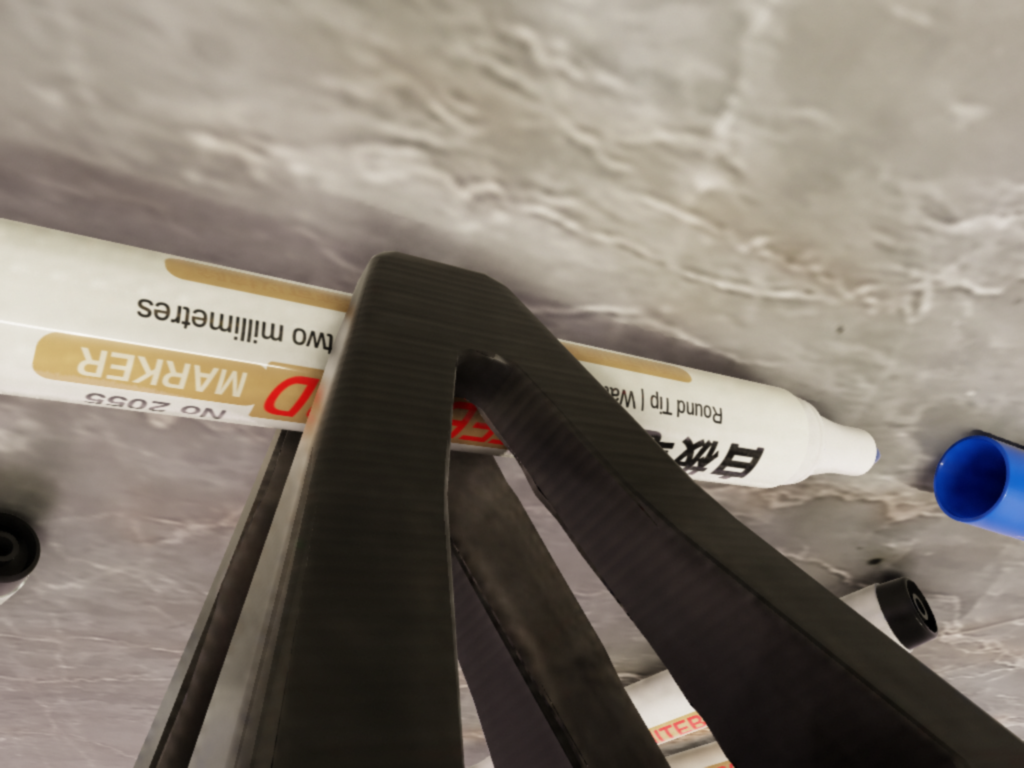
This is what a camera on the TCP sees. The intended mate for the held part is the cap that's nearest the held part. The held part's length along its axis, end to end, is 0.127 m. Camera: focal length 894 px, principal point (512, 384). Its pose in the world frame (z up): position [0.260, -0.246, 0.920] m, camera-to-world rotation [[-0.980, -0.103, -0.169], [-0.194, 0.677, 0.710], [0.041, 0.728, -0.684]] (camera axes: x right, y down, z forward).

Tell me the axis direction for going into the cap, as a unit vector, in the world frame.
[-0.97, 0.26, 0.00]

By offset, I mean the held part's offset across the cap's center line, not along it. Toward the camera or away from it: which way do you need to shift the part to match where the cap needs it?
Away

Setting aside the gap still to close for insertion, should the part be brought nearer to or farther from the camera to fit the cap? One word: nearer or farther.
farther

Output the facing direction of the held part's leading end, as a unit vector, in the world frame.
[-0.92, 0.32, -0.22]

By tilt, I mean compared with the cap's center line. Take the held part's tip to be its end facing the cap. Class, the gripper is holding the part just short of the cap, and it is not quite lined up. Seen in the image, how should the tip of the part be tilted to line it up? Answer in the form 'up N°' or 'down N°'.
down 5.3°

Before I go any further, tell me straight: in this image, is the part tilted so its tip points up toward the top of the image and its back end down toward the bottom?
Yes

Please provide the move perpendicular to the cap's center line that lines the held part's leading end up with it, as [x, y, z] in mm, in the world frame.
[0.0, 0.1, -2.0]

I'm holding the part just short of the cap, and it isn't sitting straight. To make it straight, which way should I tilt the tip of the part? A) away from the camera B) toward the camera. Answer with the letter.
B

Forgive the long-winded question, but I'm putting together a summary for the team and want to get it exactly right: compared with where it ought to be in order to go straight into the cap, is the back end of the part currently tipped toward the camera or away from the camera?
Toward

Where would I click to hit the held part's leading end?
(877, 455)

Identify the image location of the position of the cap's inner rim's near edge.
(1002, 488)

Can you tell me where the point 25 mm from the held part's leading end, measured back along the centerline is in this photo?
(761, 436)

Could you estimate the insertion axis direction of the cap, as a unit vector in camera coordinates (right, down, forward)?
[0.90, 0.28, 0.35]

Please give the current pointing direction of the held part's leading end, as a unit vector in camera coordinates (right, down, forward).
[0.83, 0.15, 0.53]

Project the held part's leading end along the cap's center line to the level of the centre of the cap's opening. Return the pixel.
(975, 488)
